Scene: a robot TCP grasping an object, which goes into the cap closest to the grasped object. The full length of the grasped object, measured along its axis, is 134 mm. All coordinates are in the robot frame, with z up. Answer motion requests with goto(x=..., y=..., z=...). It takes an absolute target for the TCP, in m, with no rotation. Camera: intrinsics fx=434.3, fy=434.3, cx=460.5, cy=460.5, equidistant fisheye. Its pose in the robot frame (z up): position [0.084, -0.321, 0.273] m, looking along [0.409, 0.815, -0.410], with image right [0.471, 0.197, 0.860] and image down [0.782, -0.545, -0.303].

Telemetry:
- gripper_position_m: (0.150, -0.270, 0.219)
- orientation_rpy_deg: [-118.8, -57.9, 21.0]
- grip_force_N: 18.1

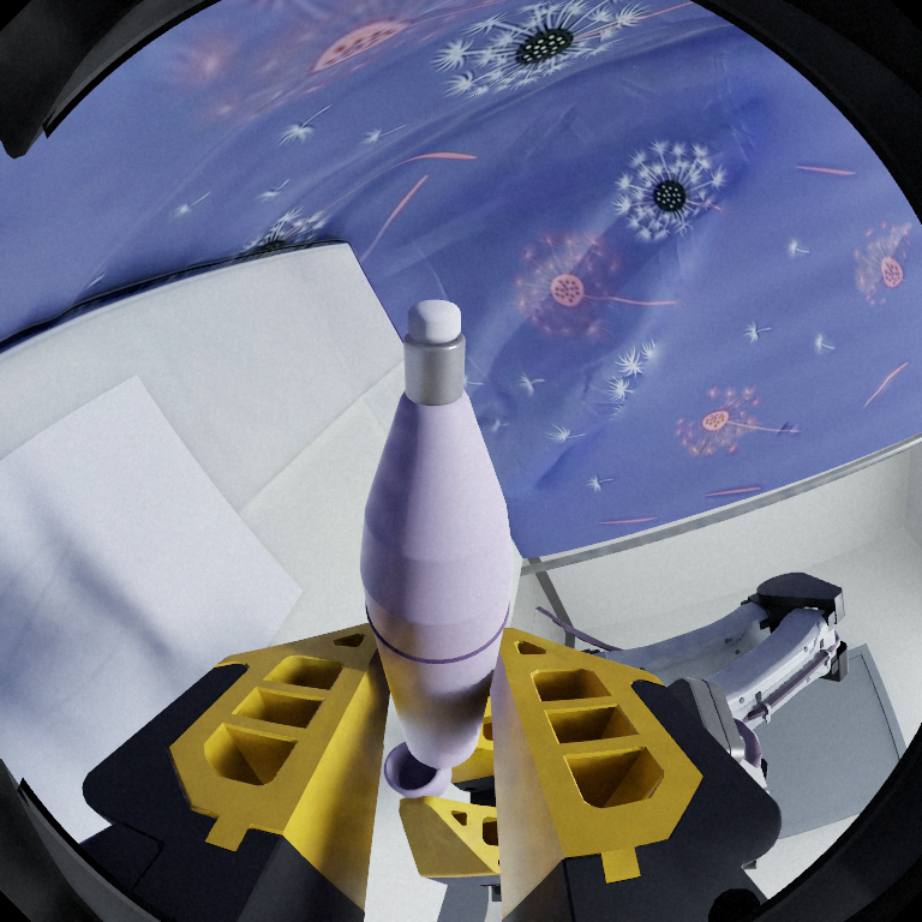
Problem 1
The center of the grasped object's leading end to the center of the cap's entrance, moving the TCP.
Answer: goto(x=0.152, y=-0.277, z=0.207)
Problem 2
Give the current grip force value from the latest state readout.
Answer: 18.1 N
